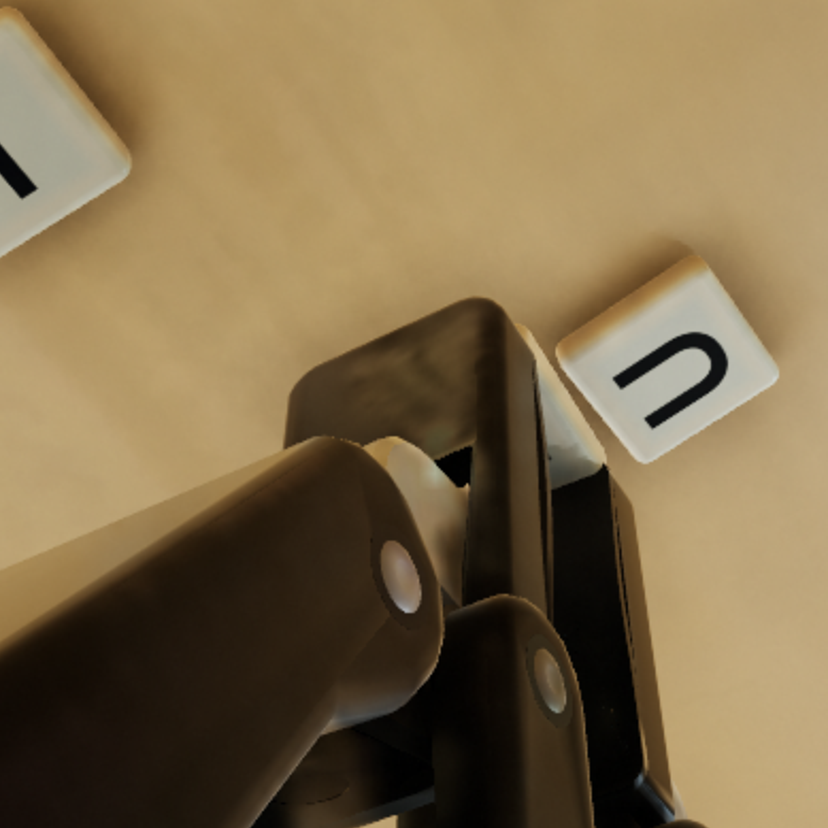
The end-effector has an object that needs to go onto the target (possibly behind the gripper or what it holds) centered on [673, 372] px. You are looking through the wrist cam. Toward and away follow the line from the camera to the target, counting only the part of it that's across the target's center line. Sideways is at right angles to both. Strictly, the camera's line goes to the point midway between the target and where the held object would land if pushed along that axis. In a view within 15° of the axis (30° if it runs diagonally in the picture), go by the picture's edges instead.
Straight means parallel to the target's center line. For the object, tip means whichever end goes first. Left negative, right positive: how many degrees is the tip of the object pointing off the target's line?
14°
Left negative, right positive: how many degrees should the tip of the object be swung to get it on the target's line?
-14°
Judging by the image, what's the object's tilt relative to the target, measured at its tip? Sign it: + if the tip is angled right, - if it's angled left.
14°
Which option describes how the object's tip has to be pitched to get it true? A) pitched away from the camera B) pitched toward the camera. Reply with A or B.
A
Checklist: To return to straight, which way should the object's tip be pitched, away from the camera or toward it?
The tip should be pitched 2° away from the camera.
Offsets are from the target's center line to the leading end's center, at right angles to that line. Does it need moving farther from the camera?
Yes.
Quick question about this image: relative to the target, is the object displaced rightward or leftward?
It's displaced leftward.
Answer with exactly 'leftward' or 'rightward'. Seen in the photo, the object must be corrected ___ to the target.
rightward
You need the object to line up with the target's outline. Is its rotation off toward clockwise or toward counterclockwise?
It's off toward clockwise.
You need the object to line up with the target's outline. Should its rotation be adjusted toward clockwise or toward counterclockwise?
It should be adjusted toward counterclockwise.
